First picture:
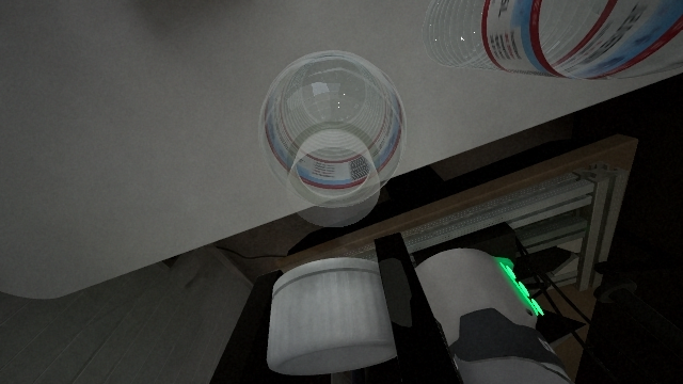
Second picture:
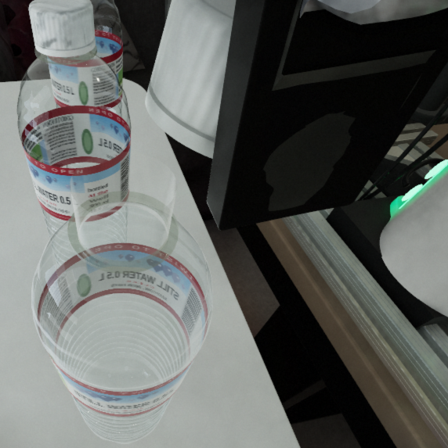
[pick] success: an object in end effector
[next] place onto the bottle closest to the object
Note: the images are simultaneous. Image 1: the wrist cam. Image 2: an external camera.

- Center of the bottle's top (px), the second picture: (123, 226)
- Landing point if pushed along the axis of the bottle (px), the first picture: (333, 214)
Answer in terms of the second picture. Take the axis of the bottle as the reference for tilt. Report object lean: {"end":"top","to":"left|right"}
{"end":"top","to":"right"}
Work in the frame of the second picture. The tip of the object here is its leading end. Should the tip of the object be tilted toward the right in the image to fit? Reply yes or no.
yes
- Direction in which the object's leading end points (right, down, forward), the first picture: [-0.12, -0.68, 0.73]
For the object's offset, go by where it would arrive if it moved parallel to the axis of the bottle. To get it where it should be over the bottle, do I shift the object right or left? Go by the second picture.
left
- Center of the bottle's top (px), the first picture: (333, 169)
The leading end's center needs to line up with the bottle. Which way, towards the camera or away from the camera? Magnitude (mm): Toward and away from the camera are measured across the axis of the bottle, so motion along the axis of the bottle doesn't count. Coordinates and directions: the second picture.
Away, 1.8 mm
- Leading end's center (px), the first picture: (333, 288)
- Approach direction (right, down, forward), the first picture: [-0.03, -0.52, 0.85]
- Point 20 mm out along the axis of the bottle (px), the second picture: (123, 155)
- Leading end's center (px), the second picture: (221, 121)
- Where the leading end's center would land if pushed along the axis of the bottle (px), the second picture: (190, 238)
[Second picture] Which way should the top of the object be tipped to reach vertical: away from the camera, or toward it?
toward
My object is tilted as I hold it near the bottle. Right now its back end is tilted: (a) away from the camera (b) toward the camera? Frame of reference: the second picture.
a
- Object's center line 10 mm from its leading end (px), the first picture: (338, 336)
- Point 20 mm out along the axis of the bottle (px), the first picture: (334, 206)
